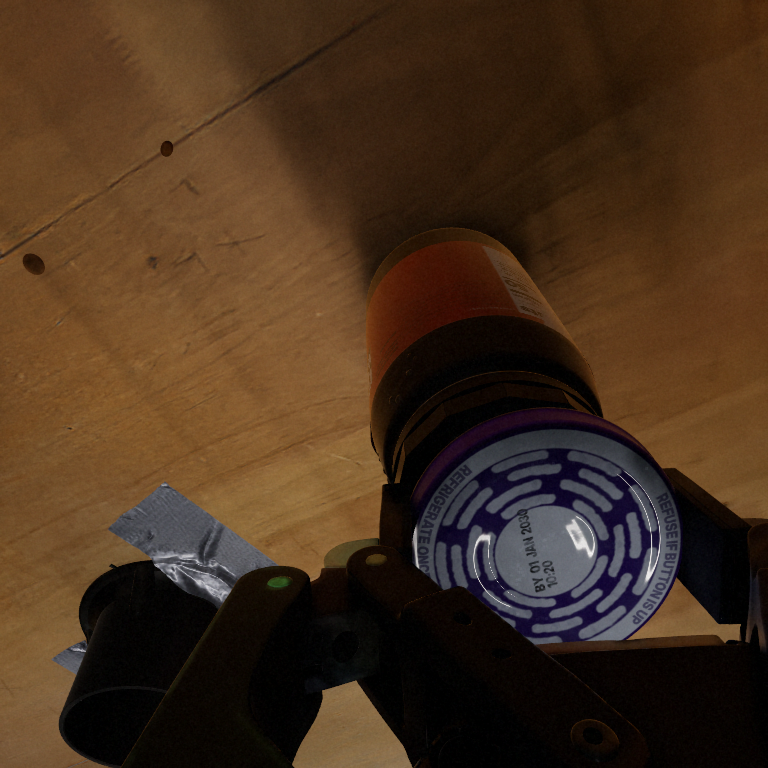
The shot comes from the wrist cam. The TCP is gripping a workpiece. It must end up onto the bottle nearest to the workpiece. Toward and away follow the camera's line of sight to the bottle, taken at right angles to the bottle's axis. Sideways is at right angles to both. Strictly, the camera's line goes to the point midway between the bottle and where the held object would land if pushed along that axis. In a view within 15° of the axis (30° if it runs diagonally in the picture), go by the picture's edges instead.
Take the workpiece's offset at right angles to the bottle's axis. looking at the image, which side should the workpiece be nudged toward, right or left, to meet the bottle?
left
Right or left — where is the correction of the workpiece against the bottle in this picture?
Left
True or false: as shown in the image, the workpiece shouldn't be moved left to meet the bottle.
False
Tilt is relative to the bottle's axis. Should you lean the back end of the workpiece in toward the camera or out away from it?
away
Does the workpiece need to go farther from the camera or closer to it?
Closer to the camera, by 3.5 mm.
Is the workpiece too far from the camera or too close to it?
Too far from the camera, by 3.5 mm.
